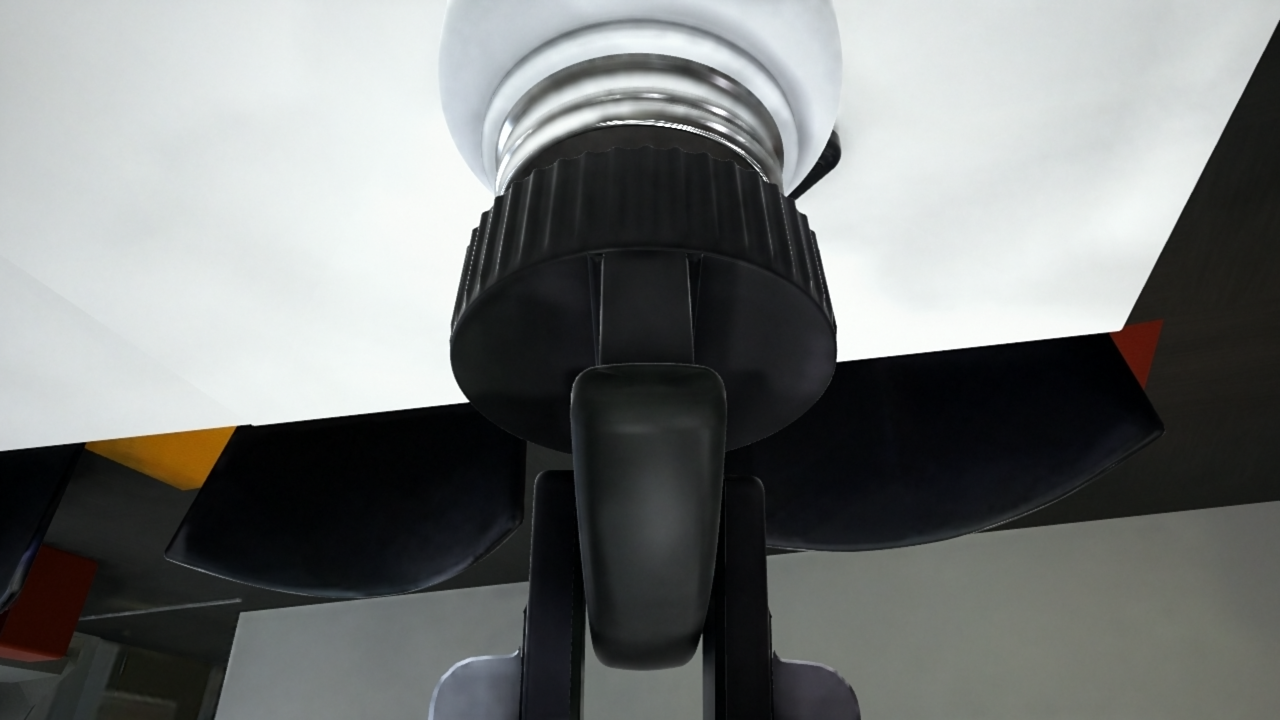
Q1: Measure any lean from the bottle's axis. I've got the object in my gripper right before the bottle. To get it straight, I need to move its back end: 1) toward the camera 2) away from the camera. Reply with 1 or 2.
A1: 2
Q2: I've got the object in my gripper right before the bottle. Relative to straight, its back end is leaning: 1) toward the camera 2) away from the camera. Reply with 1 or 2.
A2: 1
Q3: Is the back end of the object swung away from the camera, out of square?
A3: No
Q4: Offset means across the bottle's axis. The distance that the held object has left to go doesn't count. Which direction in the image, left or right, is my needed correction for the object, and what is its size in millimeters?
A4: Left, 1.0 mm
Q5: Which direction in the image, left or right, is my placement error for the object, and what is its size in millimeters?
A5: Right, 1.0 mm
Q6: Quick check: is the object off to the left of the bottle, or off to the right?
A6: It's off to the right.
